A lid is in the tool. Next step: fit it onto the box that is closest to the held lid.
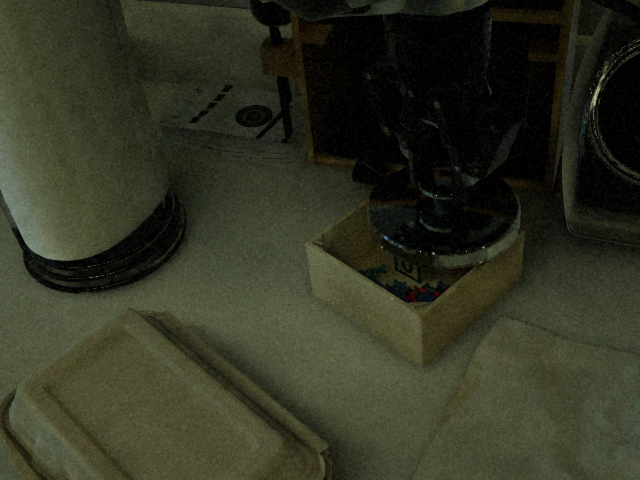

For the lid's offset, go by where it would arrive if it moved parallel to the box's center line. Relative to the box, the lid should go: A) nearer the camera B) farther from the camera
A
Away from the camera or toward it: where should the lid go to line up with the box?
Toward it
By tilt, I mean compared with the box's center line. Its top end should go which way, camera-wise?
Toward the camera.
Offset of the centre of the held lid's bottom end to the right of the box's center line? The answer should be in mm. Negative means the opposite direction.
24
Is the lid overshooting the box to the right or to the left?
right
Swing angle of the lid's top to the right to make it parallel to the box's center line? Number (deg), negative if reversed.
-1
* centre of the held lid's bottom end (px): (442, 219)
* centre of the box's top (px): (414, 236)
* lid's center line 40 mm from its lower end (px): (443, 180)
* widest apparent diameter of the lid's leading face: 152 px
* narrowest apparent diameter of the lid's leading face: 93 px
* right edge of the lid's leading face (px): (519, 219)
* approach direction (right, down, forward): [0.10, 0.74, 0.67]
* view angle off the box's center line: 48°
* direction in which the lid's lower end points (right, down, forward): [0.07, 0.77, 0.63]
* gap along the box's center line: 4 mm
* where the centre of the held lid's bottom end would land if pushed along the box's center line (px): (442, 222)
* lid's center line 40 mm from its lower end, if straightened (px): (442, 182)
